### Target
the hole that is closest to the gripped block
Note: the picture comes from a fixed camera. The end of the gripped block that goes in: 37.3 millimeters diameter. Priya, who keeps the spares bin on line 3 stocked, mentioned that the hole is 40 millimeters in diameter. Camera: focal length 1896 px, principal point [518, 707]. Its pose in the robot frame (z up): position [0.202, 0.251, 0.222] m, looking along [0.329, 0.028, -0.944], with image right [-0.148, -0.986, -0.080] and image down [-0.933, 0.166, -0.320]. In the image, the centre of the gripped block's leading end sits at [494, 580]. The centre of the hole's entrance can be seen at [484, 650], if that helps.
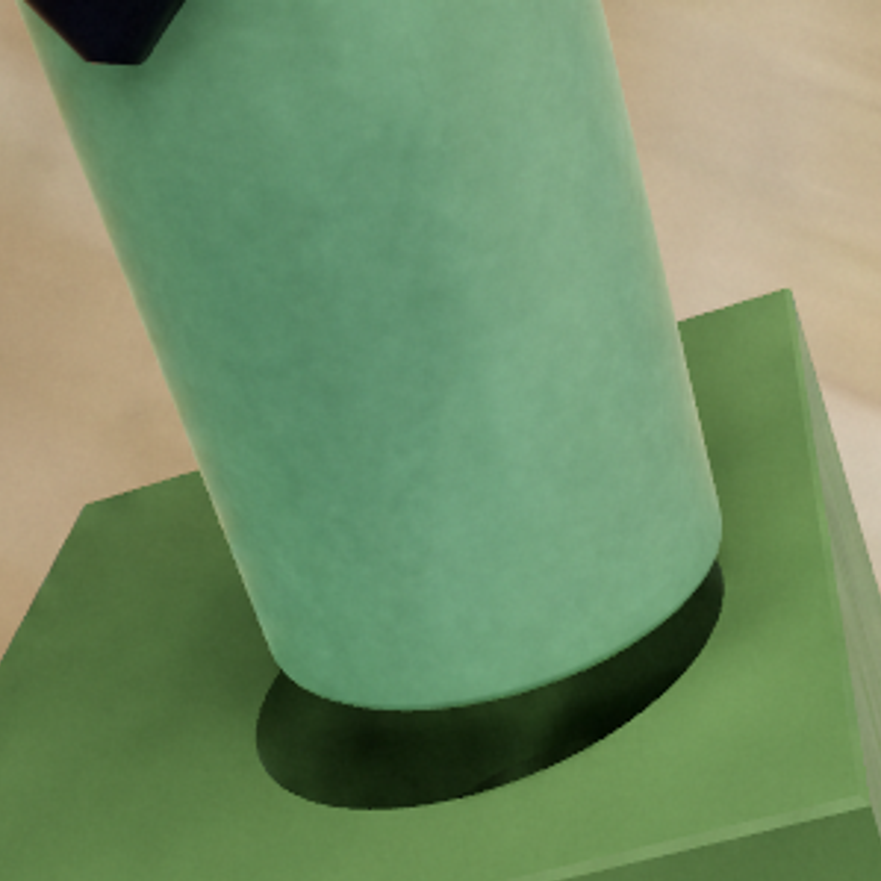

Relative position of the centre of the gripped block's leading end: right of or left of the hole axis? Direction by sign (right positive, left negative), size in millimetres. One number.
+3
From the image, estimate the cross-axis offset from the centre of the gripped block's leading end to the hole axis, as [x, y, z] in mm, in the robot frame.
[-1.3, 2.8, 0.4]
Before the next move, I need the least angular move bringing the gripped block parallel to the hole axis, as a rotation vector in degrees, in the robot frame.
[-4, 1, 3]
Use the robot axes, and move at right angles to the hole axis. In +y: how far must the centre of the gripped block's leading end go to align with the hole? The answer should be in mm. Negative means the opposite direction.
+3
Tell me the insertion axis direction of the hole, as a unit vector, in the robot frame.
[-0.62, -0.19, -0.76]
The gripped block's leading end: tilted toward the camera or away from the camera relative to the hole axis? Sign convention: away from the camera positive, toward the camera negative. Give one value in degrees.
+2
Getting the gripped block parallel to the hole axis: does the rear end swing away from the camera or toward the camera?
Away
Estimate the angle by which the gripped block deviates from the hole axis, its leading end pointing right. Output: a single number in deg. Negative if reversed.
-4
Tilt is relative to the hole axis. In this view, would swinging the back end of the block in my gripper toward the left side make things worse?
No
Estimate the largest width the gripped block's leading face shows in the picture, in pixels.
469 px
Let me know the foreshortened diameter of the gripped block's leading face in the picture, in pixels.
222 px
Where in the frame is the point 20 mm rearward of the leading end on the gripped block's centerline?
[423, 353]
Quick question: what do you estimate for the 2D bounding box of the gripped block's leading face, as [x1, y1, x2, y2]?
[274, 464, 724, 717]
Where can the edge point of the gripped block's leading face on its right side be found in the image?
[714, 505]
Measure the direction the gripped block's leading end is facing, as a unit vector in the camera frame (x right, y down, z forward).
[0.26, 0.80, 0.53]
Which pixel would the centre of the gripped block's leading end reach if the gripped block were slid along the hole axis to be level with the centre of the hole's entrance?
[516, 631]
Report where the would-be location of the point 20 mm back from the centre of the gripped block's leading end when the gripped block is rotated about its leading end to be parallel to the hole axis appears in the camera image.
[402, 358]
